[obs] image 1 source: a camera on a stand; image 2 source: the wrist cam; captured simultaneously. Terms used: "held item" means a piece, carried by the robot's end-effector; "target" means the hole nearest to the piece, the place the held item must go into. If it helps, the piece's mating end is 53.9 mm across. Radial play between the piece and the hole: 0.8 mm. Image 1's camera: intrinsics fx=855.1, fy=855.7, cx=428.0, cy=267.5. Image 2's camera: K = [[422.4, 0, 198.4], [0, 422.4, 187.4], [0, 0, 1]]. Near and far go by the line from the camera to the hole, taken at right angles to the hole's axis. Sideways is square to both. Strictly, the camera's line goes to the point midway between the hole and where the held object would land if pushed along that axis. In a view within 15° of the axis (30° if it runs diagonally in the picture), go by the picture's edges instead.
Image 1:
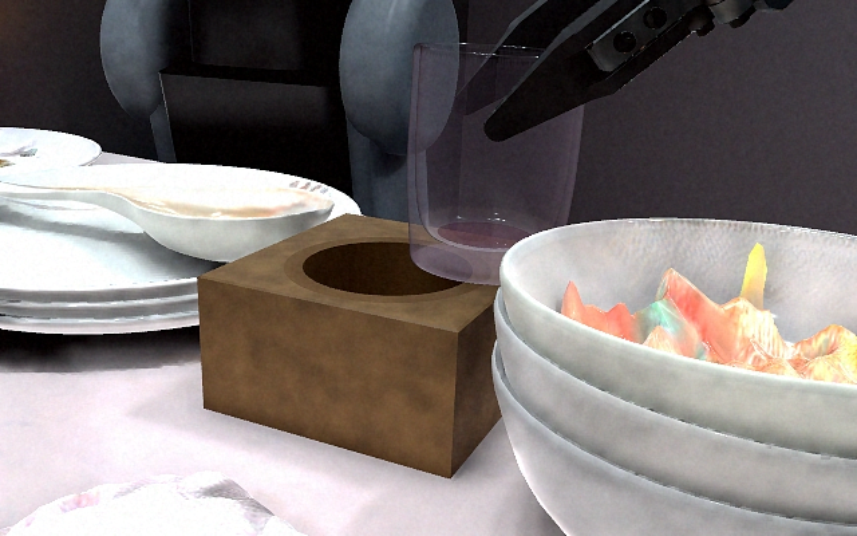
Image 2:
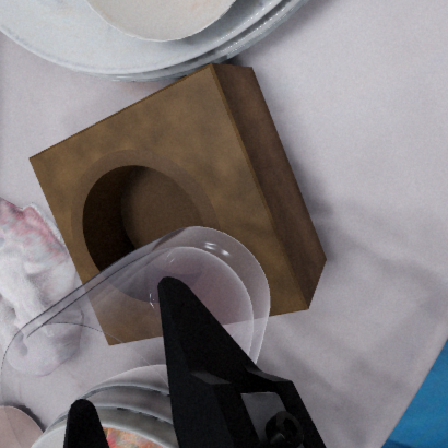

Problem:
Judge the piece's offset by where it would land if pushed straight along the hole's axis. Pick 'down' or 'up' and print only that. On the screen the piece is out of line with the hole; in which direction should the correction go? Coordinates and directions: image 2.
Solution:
up

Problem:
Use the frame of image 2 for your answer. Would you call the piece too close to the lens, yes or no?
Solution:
Yes

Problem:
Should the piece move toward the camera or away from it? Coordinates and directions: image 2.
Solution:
away
